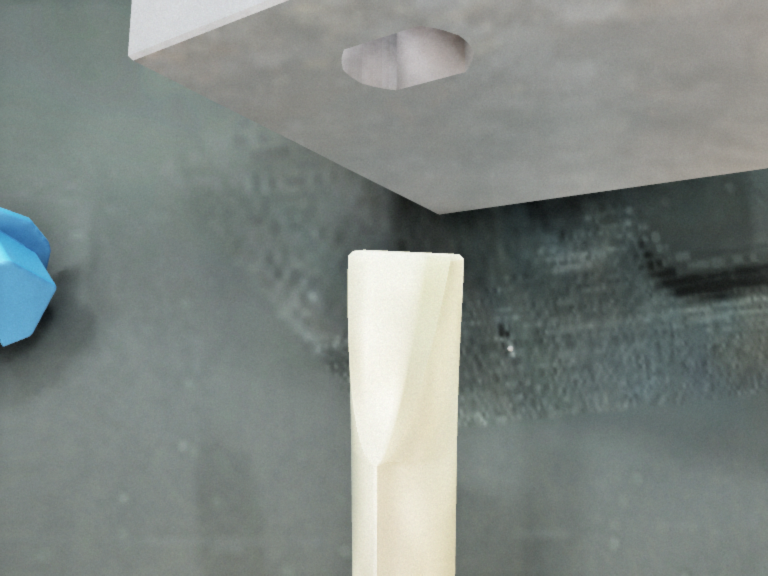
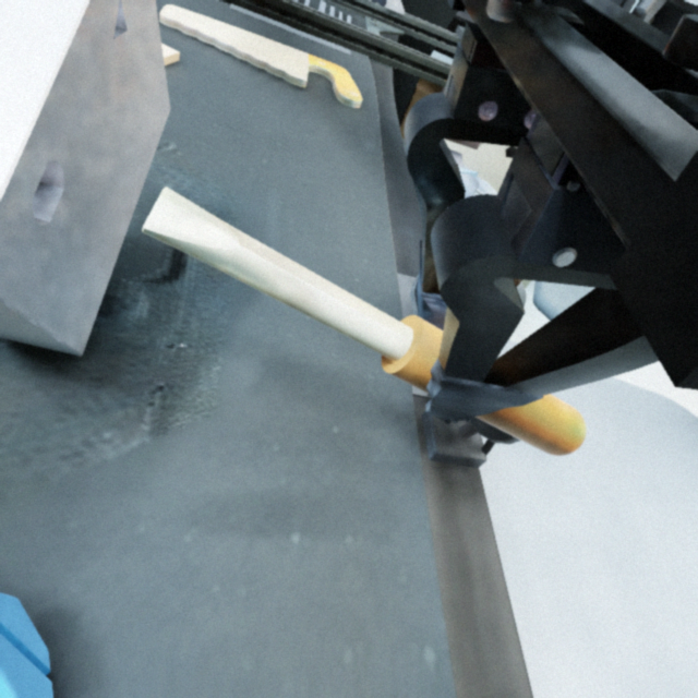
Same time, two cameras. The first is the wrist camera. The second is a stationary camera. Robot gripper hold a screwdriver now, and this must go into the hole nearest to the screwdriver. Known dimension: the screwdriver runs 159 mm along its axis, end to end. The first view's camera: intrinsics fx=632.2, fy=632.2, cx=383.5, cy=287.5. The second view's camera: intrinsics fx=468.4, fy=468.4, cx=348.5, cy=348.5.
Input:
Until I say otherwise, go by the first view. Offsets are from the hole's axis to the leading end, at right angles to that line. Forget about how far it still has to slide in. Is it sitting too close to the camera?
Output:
Yes

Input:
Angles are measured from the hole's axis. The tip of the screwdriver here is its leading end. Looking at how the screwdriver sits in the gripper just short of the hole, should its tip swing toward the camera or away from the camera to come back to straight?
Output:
Its tip should swing 15.9° away from the camera.
